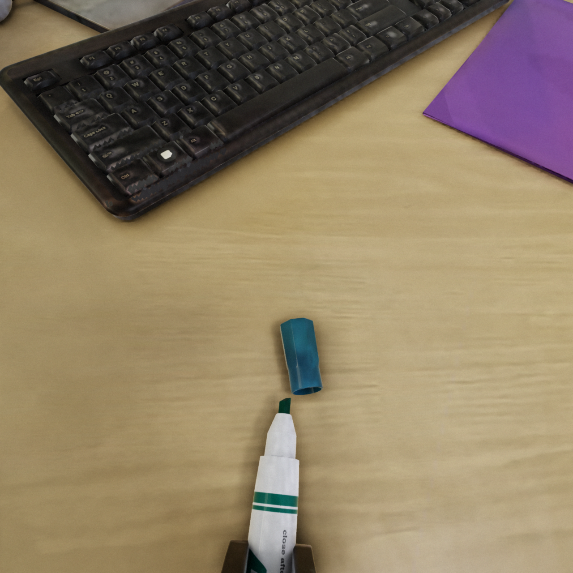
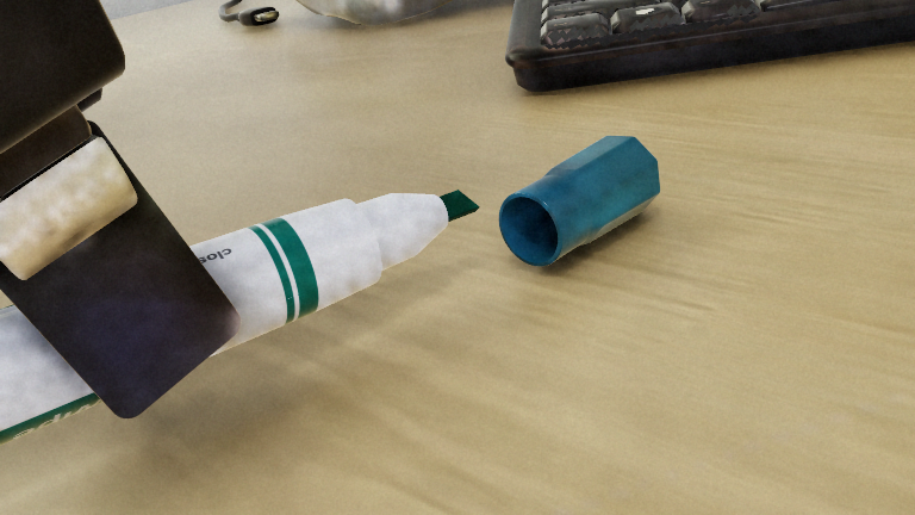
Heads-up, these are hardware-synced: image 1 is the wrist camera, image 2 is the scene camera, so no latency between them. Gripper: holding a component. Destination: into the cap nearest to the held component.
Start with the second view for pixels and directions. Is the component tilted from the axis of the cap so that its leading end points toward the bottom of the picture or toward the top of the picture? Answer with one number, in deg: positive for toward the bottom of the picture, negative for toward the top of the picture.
6
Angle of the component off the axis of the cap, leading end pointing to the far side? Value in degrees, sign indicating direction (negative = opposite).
-12
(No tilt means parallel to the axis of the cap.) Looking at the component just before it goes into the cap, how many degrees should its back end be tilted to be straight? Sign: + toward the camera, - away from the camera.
+12°
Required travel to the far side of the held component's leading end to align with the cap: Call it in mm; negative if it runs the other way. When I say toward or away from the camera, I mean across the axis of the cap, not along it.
-6.5
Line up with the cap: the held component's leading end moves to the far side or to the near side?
Near side
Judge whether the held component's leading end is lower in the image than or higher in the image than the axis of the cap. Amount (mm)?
Higher, 9.3 mm
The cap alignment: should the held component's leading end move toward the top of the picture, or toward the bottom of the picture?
Down
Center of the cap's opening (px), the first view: (307, 391)
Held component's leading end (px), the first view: (286, 397)
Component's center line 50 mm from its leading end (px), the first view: (273, 534)
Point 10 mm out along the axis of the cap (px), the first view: (311, 413)
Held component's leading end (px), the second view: (474, 203)
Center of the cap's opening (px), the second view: (528, 230)
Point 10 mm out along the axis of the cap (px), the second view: (494, 250)
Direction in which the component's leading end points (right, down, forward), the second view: [0.81, -0.33, 0.47]
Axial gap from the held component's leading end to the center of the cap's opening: 2.6 mm
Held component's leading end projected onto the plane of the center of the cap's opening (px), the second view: (483, 198)
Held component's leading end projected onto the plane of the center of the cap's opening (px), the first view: (285, 391)
